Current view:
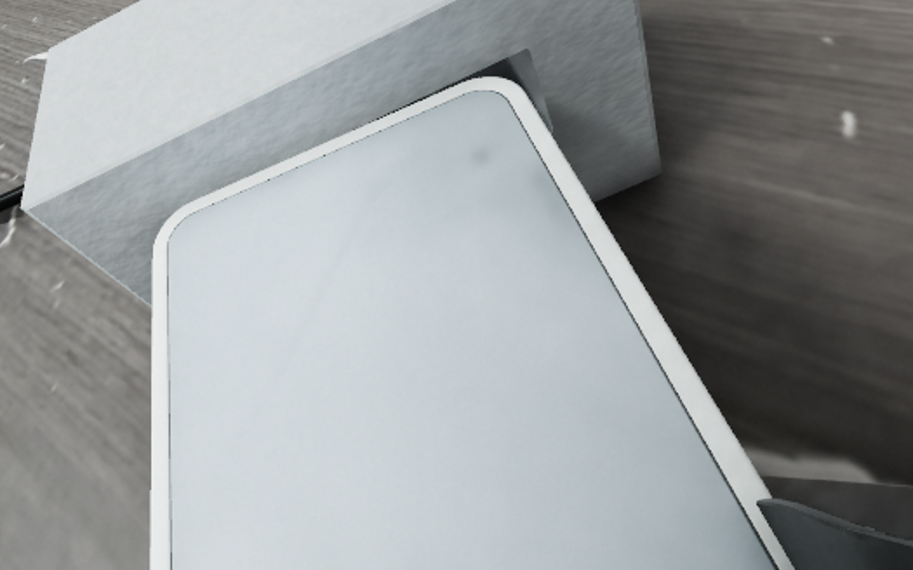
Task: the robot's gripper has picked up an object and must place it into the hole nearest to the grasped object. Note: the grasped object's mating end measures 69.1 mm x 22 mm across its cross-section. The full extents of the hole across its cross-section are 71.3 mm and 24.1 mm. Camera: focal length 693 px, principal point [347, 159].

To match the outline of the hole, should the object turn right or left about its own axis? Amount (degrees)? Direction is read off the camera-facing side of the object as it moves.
left, 2 degrees
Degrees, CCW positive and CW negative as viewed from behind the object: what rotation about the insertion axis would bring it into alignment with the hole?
2°
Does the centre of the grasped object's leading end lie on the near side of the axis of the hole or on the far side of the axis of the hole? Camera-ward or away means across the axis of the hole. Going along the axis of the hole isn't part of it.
near side
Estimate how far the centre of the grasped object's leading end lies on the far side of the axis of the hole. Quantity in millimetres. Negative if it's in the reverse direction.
-1.7
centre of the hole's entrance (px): [366, 175]
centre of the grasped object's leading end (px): [345, 178]
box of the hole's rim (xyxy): [168, 47, 555, 279]
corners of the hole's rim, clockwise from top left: [168, 217], [528, 47], [555, 136], [234, 279]
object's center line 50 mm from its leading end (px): [415, 435]
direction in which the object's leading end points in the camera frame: [-0.19, -0.68, 0.71]
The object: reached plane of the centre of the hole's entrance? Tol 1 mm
yes
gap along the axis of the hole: 0.8 mm
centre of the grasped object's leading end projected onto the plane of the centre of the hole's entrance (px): [344, 175]
